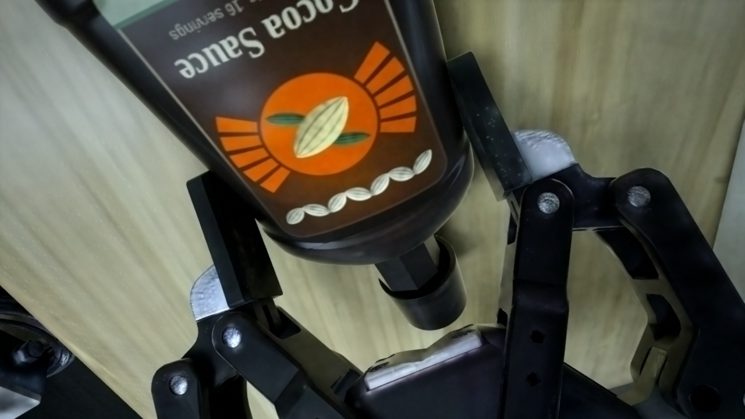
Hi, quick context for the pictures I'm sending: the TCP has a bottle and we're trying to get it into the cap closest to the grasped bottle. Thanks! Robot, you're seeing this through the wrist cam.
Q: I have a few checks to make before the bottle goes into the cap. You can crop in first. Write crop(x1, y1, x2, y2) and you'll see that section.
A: crop(150, 0, 480, 330)
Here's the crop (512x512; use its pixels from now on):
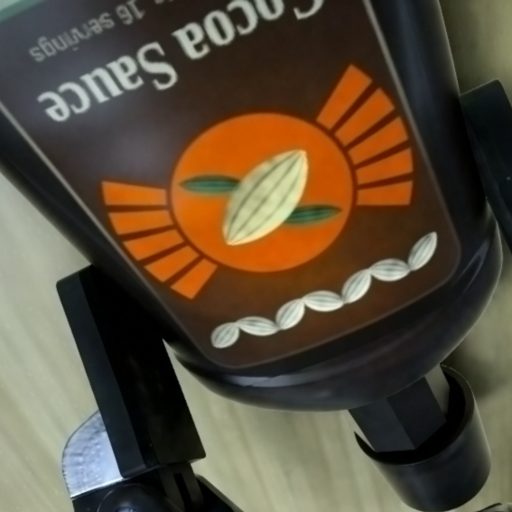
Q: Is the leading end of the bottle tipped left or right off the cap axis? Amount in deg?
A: Right, 1°
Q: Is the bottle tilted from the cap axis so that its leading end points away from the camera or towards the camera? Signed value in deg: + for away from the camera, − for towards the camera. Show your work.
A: If it were straight, the bottle would be seen about 42° from end-on
It's seen about 39° from end-on
Its back end leans 42 - 39 = 3° towards the camera, so its leading end points away from the camera
Answer: 3
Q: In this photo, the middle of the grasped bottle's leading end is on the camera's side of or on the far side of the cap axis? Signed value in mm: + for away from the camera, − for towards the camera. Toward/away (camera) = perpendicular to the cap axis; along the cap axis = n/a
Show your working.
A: Leading end at [400, 408], cap at [411, 410]
Gap along the axis ≈ 3.2 mm
Pushed straight in, it lands at [404, 415]
Its miss has a component of 1.2 px towards the camera
Scale that way ≈ 3.06 px/mm
Offset = 1.2 / 3.06 = 0.4 mm
Answer: -0.4
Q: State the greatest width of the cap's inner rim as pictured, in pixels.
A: 110 px
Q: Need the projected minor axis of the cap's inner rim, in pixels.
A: 83 px
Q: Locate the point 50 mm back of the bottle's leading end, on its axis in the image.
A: [321, 269]
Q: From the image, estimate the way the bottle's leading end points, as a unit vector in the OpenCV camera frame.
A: [0.37, 0.63, 0.68]
